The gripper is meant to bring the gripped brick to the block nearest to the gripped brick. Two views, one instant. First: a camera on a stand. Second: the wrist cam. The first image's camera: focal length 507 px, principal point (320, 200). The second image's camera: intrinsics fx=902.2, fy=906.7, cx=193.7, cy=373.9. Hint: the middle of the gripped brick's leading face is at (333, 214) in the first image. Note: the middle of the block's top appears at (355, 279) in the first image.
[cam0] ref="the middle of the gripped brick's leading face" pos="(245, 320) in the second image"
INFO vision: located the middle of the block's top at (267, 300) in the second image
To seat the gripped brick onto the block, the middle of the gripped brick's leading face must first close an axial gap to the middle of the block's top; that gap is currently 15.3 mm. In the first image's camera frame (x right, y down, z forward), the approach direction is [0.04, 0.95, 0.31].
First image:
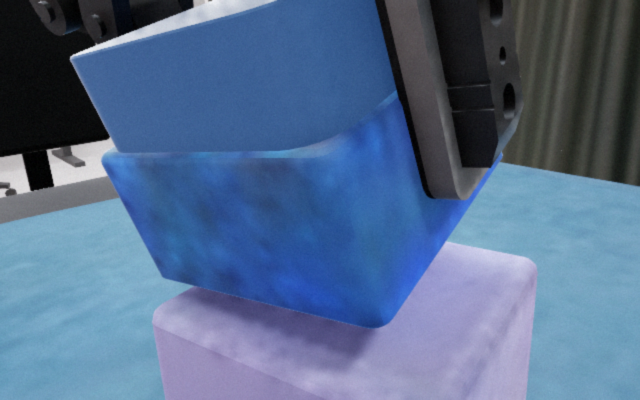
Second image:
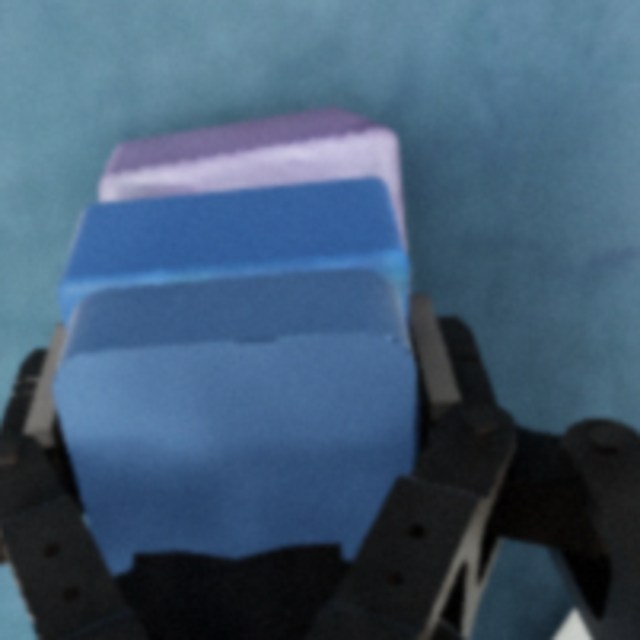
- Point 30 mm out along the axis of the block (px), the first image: (352, 159)
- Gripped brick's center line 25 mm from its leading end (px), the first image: (301, 119)
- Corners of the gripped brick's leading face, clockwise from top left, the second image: (78, 203), (389, 173), (389, 420), (129, 437)
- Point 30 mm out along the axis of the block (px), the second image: (282, 340)
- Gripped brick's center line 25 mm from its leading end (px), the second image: (244, 387)
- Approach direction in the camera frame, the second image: [-0.03, -0.35, 0.94]
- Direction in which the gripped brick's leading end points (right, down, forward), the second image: [0.05, -0.59, 0.80]
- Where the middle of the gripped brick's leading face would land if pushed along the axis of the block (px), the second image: (240, 301)
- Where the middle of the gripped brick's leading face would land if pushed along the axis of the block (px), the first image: (335, 272)
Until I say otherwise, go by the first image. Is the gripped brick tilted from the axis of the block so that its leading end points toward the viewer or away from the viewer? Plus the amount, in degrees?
Away, 9°
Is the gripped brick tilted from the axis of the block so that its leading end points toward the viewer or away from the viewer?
Away
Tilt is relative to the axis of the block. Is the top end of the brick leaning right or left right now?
Left
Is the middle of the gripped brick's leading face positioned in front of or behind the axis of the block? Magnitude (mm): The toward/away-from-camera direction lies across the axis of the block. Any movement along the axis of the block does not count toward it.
Behind, 4.3 mm
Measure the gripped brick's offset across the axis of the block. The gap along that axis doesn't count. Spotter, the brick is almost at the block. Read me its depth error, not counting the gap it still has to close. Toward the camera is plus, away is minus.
-4.3 mm
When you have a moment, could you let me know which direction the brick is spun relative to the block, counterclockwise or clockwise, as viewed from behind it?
Clockwise
